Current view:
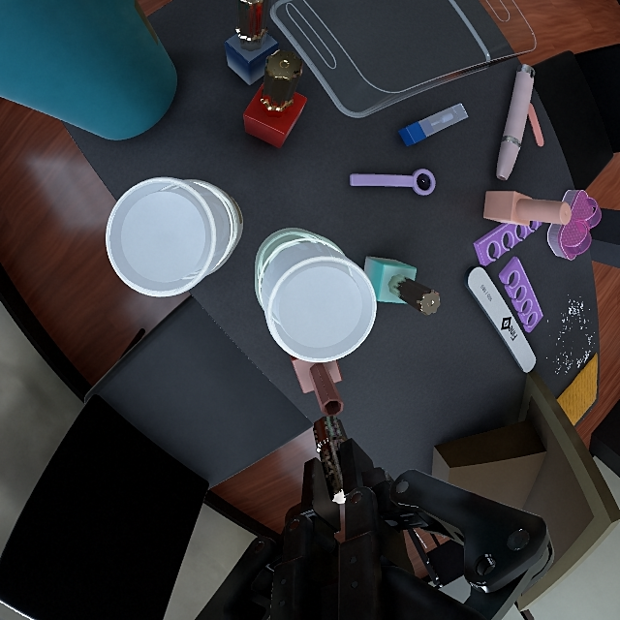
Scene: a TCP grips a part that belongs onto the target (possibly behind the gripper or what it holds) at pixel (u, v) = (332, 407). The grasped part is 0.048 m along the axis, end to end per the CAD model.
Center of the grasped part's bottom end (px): (326, 425)
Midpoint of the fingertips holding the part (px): (339, 461)
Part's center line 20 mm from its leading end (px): (334, 452)
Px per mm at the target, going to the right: 1.7
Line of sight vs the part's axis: 50 degrees
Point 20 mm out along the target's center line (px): (341, 429)
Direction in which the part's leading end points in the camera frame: [-0.17, -0.45, 0.88]
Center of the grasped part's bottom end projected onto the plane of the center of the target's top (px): (325, 419)
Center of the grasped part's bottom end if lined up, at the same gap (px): (334, 413)
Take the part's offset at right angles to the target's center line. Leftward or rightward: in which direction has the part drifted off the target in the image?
Leftward
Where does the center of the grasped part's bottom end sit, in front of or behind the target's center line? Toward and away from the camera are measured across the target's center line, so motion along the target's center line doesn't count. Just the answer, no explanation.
Behind
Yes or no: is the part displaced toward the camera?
No
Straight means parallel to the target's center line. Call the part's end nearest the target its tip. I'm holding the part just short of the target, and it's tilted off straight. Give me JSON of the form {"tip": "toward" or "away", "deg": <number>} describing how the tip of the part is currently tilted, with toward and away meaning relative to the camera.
{"tip": "toward", "deg": 9}
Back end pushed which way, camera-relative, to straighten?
Toward the camera.
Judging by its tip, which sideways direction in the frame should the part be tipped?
Left
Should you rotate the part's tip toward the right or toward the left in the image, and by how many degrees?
Toward the left, 2°
